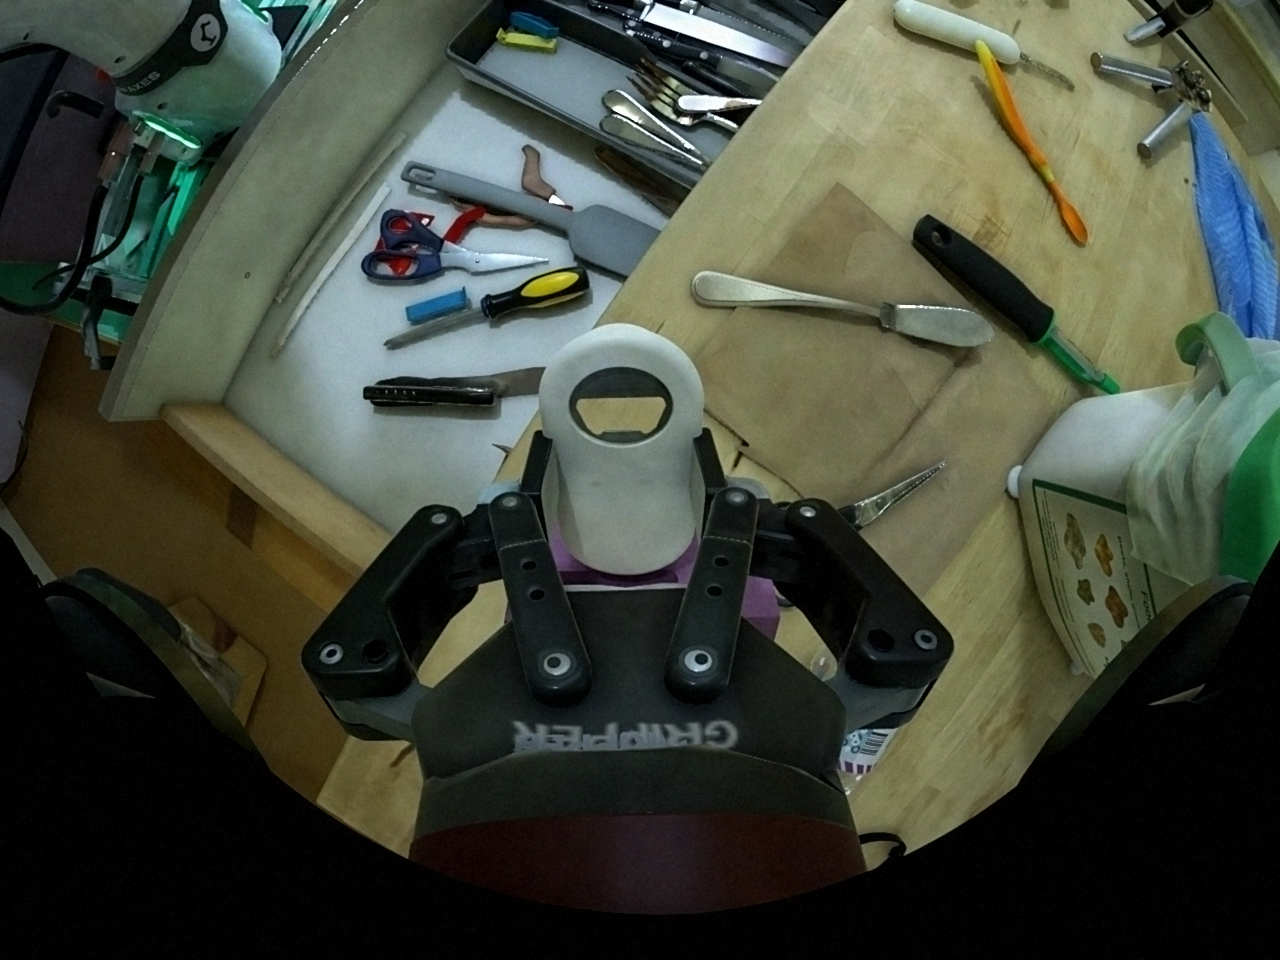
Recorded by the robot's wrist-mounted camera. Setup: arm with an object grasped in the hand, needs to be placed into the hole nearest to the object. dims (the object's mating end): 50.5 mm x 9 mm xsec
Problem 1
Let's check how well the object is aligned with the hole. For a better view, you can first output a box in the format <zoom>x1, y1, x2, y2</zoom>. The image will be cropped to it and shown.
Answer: <zoom>320, 230, 780, 690</zoom>
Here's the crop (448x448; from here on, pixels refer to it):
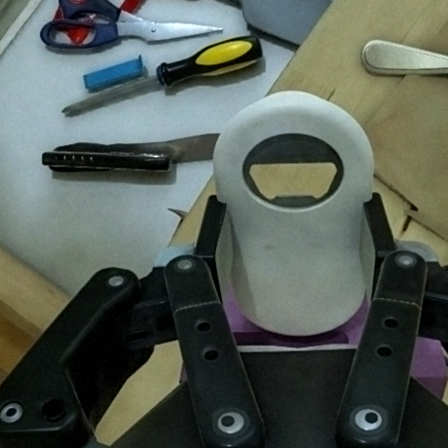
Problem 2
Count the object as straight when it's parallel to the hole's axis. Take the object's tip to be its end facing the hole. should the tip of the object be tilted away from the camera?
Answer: no
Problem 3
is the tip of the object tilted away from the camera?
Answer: yes
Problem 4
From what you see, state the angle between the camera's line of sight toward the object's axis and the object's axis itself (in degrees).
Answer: 38.9°
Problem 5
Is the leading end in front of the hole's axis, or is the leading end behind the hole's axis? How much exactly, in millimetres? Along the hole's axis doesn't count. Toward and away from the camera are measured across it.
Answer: Behind, 4.8 mm
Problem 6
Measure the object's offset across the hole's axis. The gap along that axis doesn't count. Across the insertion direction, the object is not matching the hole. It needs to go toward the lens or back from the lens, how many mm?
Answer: Toward the lens, 4.8 mm.
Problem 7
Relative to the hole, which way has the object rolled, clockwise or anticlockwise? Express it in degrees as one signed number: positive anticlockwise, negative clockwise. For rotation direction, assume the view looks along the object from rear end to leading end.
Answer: 0.3
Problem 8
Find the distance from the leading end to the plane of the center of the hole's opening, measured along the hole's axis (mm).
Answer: 0.4 mm
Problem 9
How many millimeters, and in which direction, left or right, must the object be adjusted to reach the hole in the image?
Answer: 7.2 mm, left
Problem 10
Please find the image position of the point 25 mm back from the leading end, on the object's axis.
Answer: (298, 289)
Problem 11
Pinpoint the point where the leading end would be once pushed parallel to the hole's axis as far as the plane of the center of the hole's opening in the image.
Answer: (300, 332)
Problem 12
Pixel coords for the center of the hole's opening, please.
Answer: (283, 342)
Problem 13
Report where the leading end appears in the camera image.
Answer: (300, 331)
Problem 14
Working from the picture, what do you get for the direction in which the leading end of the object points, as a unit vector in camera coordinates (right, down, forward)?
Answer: [0.02, 0.74, 0.67]
